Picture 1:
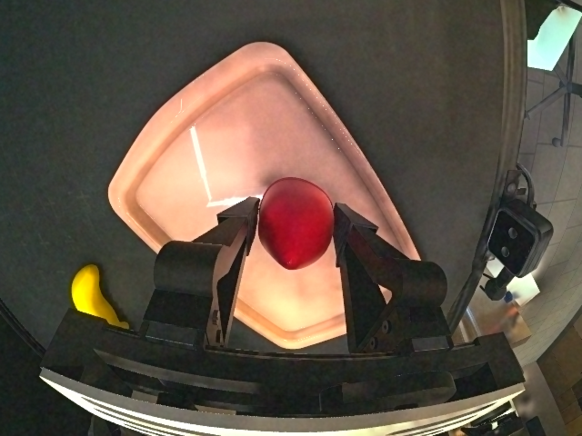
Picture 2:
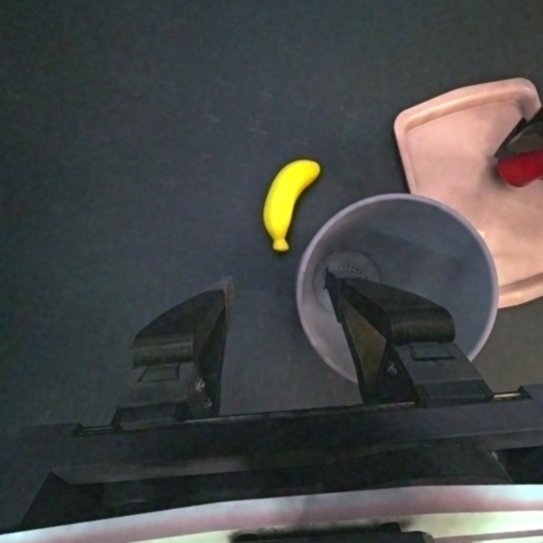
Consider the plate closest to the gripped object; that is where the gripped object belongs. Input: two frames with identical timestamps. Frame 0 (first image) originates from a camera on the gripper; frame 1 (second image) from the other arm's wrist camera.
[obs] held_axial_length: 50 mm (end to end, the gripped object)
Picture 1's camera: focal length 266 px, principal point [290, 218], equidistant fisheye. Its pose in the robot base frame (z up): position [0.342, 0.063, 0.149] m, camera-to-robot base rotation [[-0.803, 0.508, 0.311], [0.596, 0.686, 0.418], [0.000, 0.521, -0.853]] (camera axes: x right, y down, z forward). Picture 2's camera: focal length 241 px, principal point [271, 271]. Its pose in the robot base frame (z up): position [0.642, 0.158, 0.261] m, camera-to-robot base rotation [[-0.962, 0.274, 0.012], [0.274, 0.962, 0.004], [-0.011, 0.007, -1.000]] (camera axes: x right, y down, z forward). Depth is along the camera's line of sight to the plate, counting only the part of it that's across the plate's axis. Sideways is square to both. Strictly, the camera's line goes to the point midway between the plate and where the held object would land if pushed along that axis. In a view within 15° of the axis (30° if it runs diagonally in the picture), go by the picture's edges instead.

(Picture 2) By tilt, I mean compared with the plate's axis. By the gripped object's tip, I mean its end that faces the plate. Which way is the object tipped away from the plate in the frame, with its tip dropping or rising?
dropping
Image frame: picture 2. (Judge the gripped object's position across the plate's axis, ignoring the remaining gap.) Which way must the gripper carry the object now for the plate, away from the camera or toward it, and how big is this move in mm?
Toward the camera, 25.8 mm.
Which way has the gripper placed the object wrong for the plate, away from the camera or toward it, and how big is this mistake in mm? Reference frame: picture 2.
Away from the camera, 25.8 mm.
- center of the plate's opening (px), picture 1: [282, 248]
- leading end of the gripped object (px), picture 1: [294, 212]
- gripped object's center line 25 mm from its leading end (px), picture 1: [295, 233]
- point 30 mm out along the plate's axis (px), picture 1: [281, 281]
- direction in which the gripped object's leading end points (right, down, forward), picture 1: [-0.01, -0.42, 0.91]
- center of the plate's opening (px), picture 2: [491, 195]
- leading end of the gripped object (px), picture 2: [515, 166]
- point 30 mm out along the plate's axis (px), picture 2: [521, 184]
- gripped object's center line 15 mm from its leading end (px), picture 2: [532, 158]
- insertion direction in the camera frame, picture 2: [0.01, -0.01, 1.00]
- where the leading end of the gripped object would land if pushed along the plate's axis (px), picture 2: [509, 169]
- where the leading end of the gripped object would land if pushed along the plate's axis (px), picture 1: [294, 207]
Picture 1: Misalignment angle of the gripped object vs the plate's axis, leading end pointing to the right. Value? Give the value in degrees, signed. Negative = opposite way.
-1
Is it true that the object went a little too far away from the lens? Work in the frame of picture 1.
No
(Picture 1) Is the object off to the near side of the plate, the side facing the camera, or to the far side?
near
